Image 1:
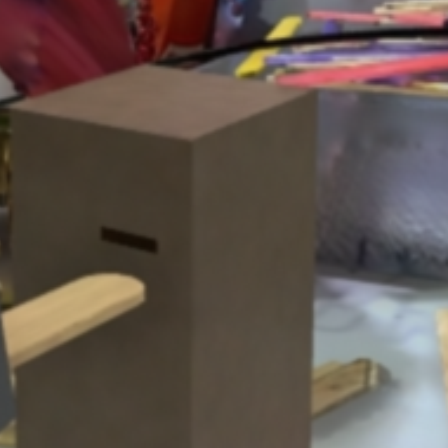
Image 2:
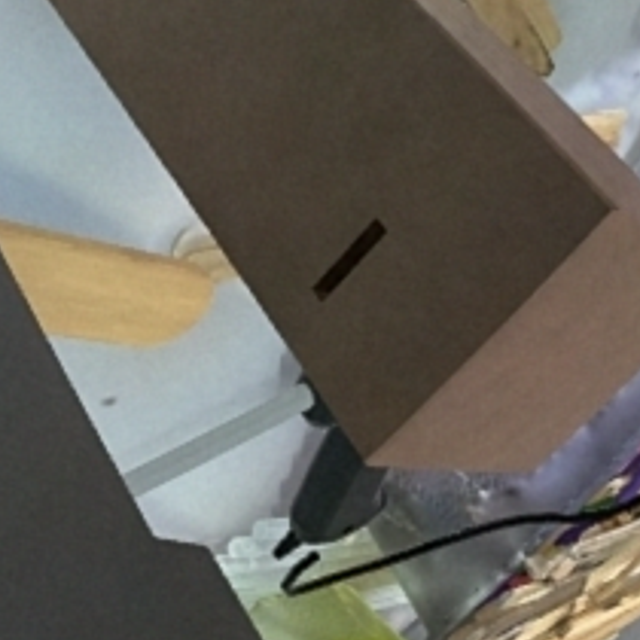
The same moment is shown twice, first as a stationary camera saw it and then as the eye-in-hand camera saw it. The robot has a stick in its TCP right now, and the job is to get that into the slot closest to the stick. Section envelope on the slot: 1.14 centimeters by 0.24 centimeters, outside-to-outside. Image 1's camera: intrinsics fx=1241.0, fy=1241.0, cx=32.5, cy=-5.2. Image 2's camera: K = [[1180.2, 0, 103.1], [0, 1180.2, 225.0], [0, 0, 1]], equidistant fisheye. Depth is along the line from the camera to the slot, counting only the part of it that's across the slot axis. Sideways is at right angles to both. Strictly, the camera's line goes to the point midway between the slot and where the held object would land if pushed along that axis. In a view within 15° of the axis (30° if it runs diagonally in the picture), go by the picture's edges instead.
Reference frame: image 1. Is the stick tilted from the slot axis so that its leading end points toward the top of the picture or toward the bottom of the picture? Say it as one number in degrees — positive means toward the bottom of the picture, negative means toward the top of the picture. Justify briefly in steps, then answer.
Leading end at [129, 281]
20 mm back along its center line: [47, 319]
If it were straight, that would be at [47, 324]
The difference has a component of 4.2 px toward the top of the picture
At about 7.4 px/mm, that's 4.2 / 7.4 = 0.6 mm
Its back end leans asin(0.6 / 20) = 2° that way, so its leading end points toward the bottom of the picture
Answer: 2
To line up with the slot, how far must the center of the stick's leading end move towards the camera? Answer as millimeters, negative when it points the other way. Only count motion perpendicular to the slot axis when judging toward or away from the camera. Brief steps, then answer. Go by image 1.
Image 1: leading end at [129, 281], slot at [128, 239]
Image 2: leading end at [199, 311], slot at [348, 260]
Let g be the gap along the axis, d the offset away from image 1's camera, and s the offset downward in image 1
s ≈ 5.8 mm
In image 1 it looks 2.6 mm out along the axis: 0.63 g + 0.77 d - 0.02 s = 2.6
In image 2 it looks 9.7 mm across the axis (down is positive): -1.0 d + 0.05 s = 9.7
Solving: g = 15.8 mm, d = -9.4 mm
Answer: -9.4
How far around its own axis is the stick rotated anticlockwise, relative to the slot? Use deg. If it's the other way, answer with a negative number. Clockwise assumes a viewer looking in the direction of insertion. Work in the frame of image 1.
2
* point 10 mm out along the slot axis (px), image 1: [93, 257]
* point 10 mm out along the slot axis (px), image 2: [296, 244]
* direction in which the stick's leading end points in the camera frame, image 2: [0.69, 0.16, 0.70]
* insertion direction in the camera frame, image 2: [0.71, 0.19, 0.68]
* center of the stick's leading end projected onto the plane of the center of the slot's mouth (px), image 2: [288, 330]
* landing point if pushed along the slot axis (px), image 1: [184, 251]
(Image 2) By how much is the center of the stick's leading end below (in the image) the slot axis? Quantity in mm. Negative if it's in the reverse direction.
9.3
